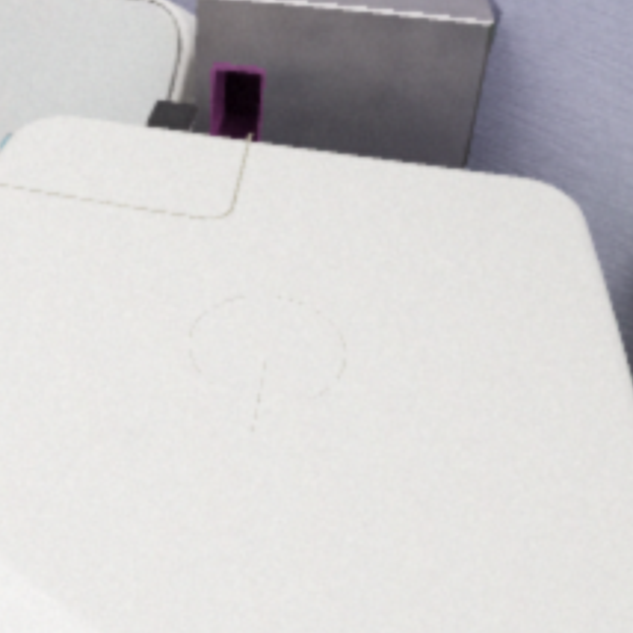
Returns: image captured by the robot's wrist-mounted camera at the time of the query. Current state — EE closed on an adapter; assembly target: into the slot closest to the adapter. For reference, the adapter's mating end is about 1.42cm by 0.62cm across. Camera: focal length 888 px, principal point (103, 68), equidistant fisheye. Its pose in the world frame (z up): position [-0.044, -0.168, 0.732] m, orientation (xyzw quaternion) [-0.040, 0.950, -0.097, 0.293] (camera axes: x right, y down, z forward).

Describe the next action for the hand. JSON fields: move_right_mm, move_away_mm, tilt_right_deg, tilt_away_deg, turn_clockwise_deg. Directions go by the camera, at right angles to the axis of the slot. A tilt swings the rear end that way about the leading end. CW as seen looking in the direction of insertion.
{"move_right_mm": 7.6, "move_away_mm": -4.0, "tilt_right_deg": 0, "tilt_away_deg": 1, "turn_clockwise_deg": -2}
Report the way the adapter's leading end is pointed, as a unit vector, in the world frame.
[0.28, -0.59, -0.76]
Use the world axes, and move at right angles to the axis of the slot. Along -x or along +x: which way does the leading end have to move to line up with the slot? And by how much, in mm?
8.3 mm -x
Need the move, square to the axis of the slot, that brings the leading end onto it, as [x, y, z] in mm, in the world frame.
[-8.3, -1.6, -1.8]
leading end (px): (174, 141)
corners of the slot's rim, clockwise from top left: (215, 69), (262, 74), (255, 159), (211, 153)
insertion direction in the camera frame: [0.26, -0.44, 0.86]
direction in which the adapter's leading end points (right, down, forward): [0.26, -0.43, 0.87]
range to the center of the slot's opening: 13.8 cm
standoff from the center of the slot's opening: 6.4 mm
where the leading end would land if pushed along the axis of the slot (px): (182, 120)
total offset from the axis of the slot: 8.6 mm
